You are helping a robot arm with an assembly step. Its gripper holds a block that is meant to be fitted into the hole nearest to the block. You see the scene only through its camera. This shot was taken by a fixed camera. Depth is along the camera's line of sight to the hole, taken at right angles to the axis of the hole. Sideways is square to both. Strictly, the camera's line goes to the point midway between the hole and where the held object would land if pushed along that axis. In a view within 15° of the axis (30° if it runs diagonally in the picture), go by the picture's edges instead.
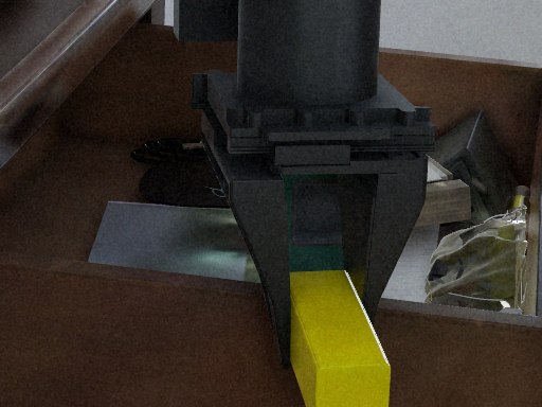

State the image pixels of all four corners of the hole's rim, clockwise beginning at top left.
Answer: x=295, y=183, x=359, y=182, x=355, y=243, x=292, y=244
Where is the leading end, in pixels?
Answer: x=313, y=301
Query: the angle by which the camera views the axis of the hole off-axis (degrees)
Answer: 25 deg
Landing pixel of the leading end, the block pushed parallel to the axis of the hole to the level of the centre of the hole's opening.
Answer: x=286, y=229
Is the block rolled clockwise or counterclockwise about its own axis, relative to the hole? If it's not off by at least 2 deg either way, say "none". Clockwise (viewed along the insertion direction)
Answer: none
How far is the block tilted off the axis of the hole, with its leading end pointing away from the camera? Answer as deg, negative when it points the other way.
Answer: 0
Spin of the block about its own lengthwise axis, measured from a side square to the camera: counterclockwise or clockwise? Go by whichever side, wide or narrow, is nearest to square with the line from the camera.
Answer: clockwise
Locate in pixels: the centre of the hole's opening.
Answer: x=325, y=213
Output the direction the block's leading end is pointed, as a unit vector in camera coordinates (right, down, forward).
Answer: [-0.15, -0.37, 0.92]
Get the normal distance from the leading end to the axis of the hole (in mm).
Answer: 19 mm
